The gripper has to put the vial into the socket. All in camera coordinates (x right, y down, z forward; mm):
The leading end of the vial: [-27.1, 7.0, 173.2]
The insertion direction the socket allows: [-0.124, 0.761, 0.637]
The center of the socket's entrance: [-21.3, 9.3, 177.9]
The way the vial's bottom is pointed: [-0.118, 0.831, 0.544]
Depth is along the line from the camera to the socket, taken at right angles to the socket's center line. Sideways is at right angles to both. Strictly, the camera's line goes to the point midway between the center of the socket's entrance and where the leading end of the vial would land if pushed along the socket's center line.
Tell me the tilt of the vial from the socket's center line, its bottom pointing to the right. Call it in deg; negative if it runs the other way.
0
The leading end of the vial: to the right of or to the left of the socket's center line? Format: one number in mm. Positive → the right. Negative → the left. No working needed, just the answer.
-6.5
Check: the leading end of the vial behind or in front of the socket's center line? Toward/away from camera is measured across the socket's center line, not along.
In front
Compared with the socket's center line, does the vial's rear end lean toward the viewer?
No
